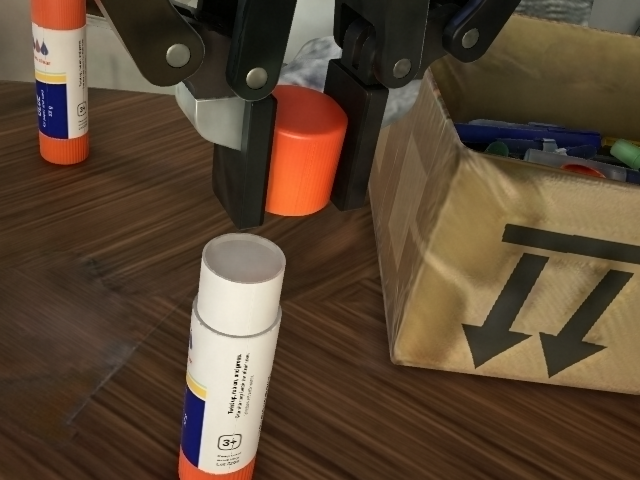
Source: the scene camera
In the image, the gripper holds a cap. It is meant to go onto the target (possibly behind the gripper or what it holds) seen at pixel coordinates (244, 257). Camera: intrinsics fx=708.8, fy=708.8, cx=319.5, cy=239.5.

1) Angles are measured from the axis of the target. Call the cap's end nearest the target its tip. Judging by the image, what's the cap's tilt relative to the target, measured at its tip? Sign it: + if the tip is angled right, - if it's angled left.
-2°

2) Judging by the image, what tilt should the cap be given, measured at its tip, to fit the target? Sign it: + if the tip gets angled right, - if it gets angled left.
2°

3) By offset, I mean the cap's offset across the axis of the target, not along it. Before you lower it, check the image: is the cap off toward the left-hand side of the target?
No

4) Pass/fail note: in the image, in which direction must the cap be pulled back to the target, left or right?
Left

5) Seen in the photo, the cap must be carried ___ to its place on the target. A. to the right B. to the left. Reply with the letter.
B

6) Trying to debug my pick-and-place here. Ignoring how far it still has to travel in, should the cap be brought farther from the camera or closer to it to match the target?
Closer

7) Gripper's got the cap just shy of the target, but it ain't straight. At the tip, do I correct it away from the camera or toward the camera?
Toward
